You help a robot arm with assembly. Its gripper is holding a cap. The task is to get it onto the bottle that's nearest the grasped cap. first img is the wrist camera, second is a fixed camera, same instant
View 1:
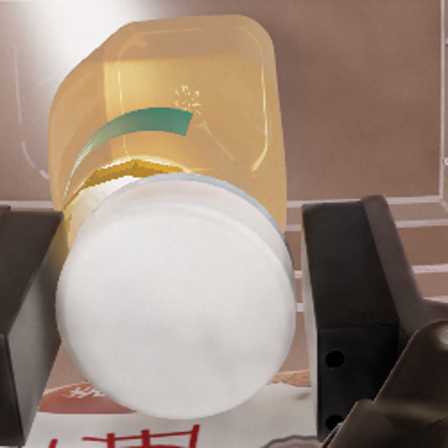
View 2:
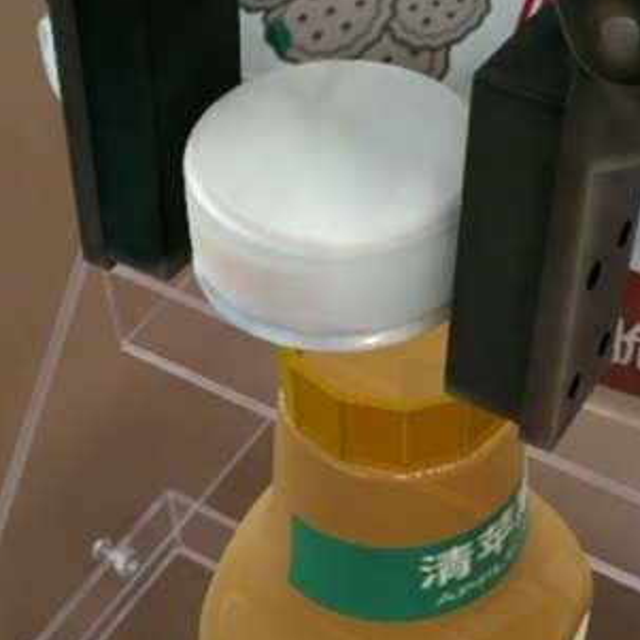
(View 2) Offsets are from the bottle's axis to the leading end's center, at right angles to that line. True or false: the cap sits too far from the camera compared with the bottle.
True

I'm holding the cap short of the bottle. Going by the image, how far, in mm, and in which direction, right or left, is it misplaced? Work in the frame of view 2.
8 mm, left

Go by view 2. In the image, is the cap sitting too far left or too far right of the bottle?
Left
